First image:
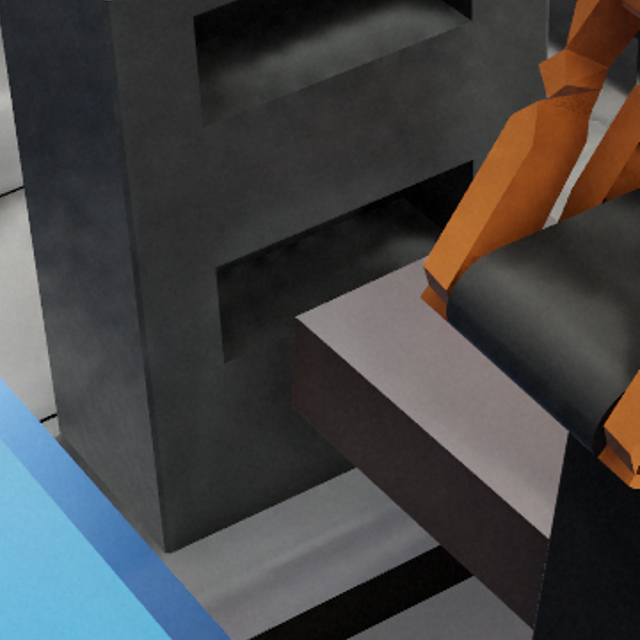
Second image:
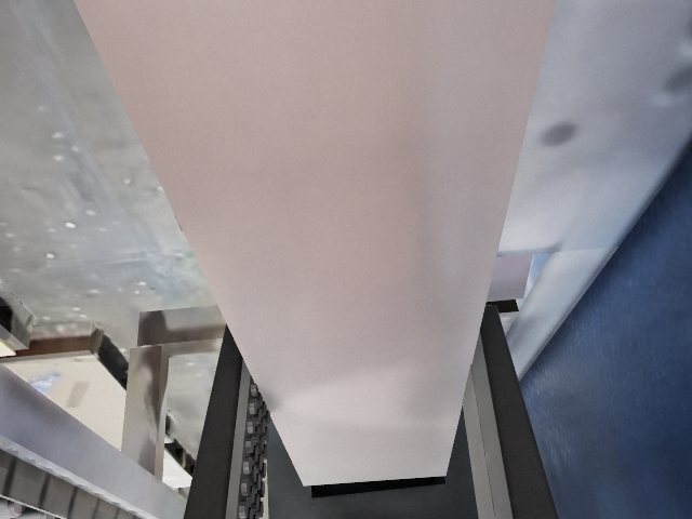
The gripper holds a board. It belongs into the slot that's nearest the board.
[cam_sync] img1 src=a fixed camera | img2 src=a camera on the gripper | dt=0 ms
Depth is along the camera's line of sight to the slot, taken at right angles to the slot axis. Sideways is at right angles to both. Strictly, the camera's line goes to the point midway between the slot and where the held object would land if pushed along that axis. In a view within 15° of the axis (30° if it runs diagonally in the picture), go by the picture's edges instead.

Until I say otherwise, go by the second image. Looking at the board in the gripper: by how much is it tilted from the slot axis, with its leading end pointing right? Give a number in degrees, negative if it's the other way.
5
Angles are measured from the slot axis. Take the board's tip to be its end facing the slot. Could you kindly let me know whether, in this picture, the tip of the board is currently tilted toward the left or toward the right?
The tip is tilted toward the right.
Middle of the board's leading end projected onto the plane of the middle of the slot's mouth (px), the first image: (359, 256)
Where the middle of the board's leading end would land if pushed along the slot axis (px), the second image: (370, 463)
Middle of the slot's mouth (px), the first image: (349, 261)
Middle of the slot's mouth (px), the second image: (375, 463)
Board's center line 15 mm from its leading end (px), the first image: (482, 360)
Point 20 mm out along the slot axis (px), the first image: (426, 328)
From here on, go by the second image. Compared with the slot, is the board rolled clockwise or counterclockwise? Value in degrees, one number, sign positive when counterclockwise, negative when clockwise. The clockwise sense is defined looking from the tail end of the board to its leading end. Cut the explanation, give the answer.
-3
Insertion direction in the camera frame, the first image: [-0.47, -0.48, 0.74]
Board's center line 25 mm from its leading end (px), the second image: (369, 426)
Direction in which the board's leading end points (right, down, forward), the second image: [0.07, 0.58, 0.81]
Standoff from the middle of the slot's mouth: 15 mm
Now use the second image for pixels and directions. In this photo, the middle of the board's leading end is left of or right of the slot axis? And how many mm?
Left, 2 mm
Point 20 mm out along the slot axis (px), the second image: (379, 448)
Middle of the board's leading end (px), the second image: (372, 453)
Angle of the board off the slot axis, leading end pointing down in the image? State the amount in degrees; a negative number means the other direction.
4
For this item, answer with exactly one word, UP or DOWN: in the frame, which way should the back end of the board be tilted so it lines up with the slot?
DOWN
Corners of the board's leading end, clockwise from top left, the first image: (295, 316), (537, 205), (525, 294), (291, 407)
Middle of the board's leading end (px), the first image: (415, 305)
